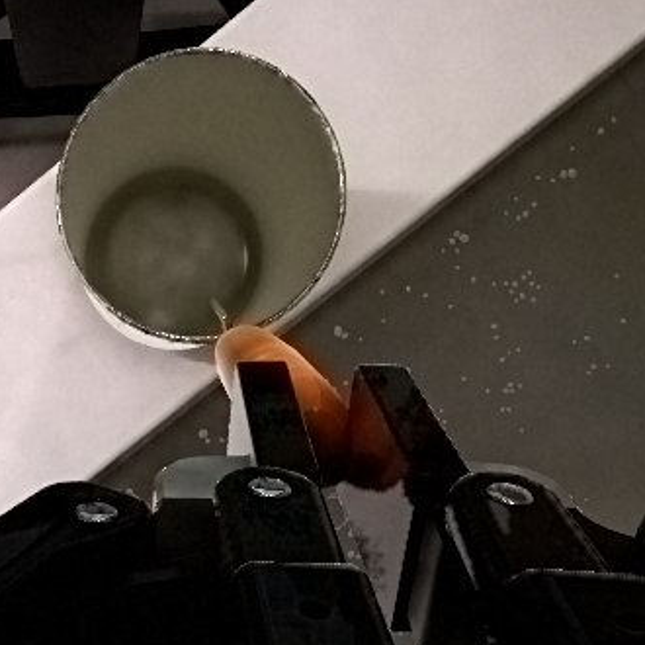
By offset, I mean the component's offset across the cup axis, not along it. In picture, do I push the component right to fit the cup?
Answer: No
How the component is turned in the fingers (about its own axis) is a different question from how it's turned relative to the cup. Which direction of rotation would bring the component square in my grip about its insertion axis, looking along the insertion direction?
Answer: Clockwise
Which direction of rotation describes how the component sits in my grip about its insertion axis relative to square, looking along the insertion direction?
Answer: Counterclockwise
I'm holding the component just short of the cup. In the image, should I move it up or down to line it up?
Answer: up
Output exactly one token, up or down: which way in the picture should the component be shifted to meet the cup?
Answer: up
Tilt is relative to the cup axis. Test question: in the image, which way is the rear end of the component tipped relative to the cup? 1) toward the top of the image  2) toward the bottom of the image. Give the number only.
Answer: 2
